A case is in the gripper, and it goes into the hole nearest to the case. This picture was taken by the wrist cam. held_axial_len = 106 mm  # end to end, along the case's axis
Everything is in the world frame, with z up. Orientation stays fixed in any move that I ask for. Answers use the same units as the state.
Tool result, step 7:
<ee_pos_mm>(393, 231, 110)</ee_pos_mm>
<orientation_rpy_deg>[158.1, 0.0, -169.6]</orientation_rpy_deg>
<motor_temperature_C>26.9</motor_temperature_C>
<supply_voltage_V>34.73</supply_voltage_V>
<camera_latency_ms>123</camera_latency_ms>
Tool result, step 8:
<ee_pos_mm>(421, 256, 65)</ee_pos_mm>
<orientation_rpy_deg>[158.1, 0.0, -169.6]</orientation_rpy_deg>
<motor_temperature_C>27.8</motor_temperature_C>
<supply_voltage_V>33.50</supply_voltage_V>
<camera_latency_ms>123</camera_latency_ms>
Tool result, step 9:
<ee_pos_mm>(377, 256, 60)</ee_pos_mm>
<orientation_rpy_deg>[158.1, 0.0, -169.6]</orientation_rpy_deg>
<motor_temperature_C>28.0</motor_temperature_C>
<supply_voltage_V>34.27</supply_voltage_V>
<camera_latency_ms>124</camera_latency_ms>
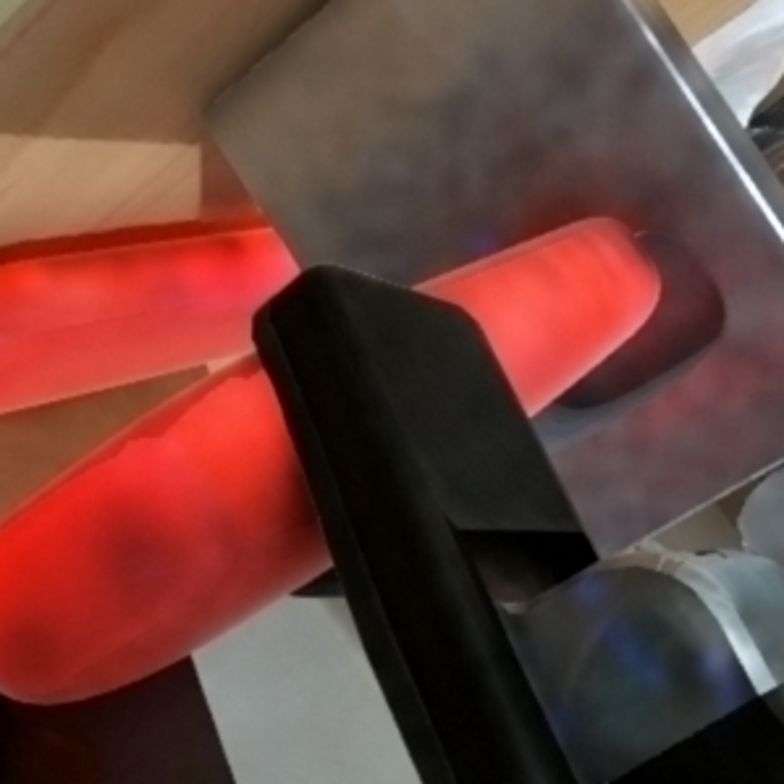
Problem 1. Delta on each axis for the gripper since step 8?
(-44, 0, -5)
